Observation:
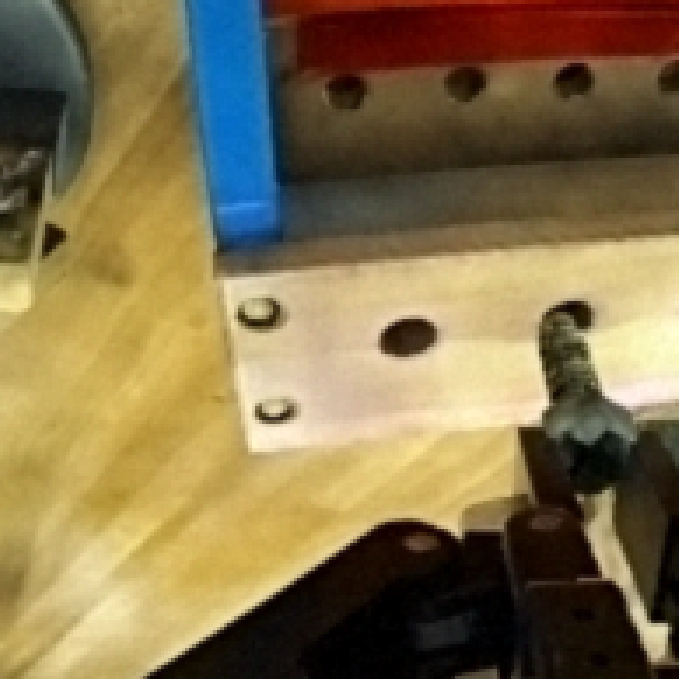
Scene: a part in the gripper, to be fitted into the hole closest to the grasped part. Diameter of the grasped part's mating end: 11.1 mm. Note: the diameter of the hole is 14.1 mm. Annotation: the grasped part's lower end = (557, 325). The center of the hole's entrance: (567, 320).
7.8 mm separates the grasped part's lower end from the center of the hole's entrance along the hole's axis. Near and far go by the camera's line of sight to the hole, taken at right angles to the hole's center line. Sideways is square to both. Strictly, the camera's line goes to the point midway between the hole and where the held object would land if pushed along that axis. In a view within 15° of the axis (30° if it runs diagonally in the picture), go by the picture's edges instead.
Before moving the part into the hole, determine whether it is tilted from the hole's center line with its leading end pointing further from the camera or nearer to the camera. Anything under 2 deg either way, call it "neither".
Further
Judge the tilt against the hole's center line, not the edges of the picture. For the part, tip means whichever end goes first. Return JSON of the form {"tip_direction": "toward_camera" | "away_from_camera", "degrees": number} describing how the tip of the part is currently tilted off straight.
{"tip_direction": "away_from_camera", "degrees": 21}
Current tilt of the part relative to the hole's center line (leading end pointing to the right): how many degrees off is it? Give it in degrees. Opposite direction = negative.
+3
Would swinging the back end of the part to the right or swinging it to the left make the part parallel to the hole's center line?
Right
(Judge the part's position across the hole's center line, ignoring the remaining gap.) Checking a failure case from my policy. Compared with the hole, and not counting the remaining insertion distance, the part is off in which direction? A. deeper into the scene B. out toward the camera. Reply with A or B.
B
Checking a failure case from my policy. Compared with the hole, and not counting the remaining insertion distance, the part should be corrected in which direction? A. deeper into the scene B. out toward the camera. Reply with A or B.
A
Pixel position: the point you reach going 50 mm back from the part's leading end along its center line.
(590, 456)
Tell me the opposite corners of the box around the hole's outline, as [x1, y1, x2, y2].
[540, 301, 593, 339]
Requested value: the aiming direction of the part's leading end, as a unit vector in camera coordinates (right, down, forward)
[0.03, -0.51, 0.86]
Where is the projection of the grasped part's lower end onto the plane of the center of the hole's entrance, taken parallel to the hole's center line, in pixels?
(548, 302)
